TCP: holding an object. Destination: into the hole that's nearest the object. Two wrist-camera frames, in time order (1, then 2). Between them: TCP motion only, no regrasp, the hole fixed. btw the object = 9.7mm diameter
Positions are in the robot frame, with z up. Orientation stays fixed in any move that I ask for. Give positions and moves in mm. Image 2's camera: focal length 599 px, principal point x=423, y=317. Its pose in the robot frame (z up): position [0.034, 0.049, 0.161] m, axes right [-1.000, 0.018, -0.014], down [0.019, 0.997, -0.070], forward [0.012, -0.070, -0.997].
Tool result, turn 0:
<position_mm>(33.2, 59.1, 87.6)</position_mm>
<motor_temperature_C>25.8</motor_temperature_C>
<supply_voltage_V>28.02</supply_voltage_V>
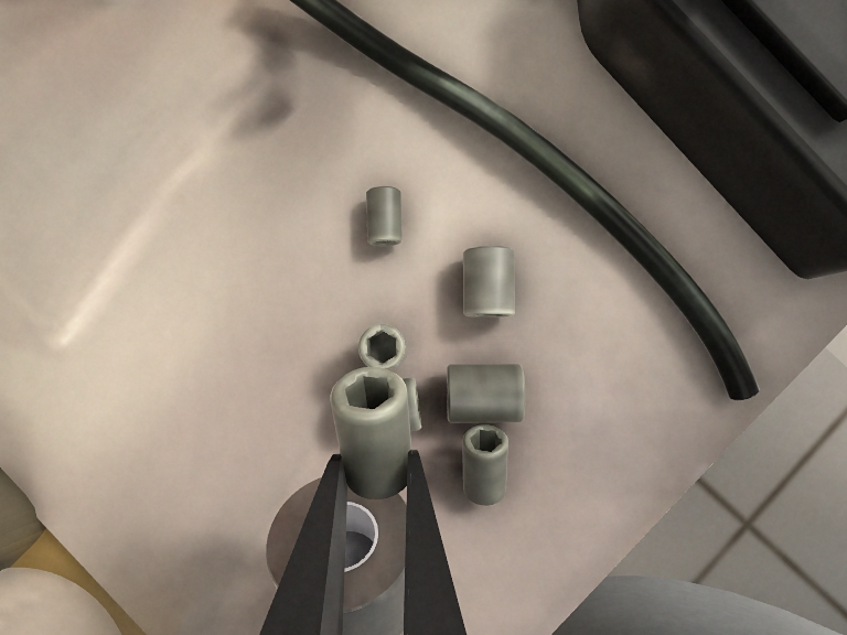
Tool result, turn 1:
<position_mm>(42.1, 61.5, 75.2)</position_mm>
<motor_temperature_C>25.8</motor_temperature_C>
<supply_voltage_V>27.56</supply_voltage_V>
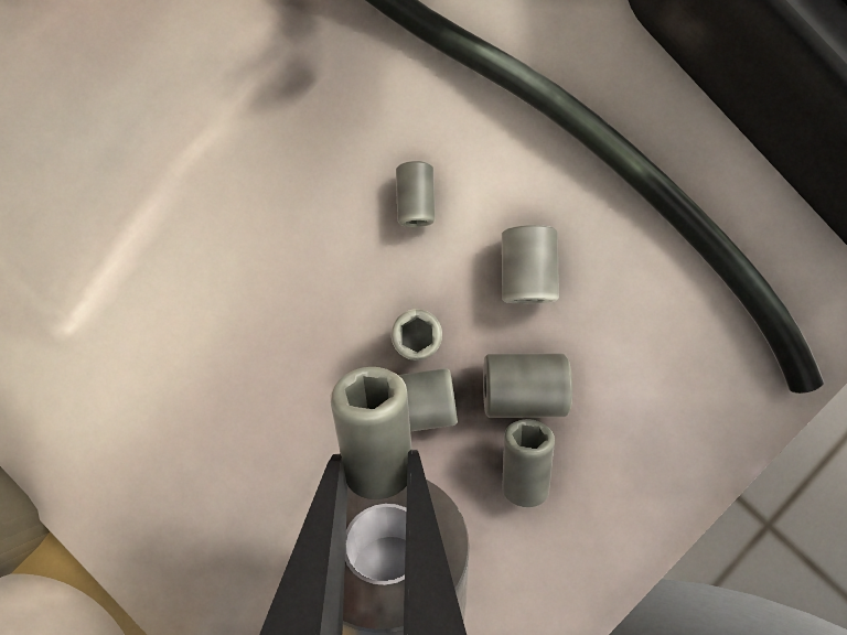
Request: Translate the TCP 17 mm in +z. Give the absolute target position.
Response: (42.1, 61.5, 92.2)

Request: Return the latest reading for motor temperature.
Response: 25.8 C

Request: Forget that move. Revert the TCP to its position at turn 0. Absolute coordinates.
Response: (33.2, 59.1, 87.6)

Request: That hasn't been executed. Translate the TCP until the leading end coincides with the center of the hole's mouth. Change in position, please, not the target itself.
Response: (0.1, 12.4, -9.5)
